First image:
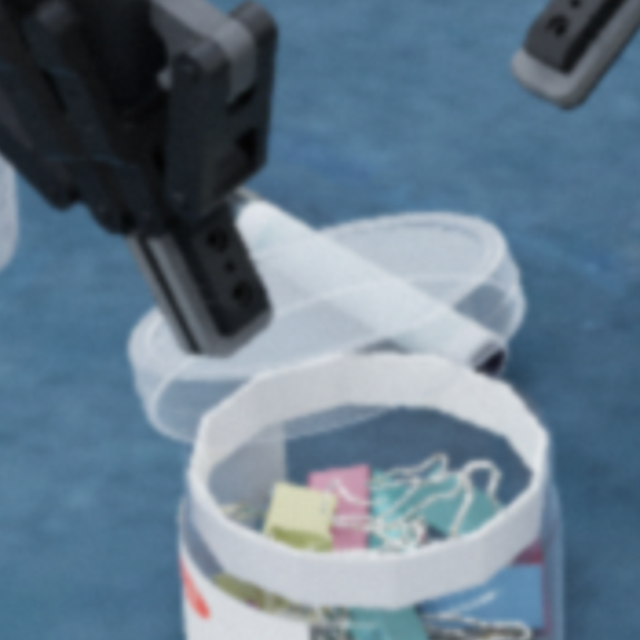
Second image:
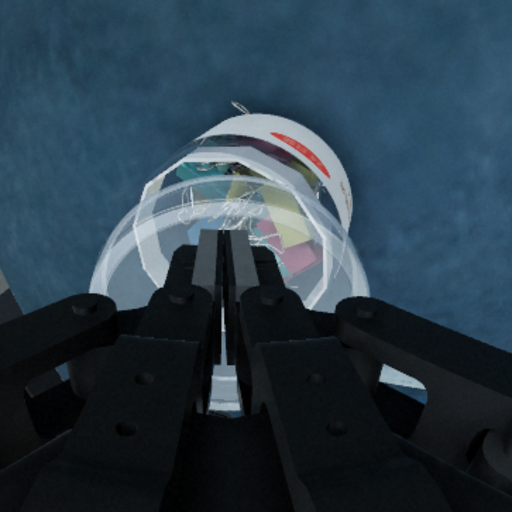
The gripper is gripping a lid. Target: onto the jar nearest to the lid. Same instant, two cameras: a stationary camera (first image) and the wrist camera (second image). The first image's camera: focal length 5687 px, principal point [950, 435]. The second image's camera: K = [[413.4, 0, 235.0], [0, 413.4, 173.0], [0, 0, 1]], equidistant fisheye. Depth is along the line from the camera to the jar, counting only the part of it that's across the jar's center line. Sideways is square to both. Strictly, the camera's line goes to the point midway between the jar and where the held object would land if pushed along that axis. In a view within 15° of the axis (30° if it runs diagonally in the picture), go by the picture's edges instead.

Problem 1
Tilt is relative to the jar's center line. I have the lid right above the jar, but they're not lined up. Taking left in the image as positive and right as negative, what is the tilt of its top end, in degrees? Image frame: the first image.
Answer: 14°

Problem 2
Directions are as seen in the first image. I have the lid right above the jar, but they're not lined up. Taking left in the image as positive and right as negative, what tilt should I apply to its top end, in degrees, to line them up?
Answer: -14°

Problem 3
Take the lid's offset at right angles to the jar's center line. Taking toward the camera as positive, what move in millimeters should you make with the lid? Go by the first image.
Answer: 9 mm

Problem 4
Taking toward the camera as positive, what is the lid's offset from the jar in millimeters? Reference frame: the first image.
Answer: -9 mm

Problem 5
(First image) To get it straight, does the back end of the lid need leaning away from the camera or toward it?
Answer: Toward the camera

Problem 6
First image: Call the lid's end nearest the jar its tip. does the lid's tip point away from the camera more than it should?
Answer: no
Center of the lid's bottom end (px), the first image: [336, 358]
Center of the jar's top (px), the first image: [368, 452]
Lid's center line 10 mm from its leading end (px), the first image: [325, 323]
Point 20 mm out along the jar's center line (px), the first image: [365, 389]
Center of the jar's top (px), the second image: [223, 256]
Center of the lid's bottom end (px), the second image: [229, 296]
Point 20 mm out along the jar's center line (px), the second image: [205, 281]
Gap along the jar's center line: 24 mm
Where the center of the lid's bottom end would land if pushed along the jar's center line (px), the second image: [248, 264]
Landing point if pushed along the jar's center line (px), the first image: [340, 432]
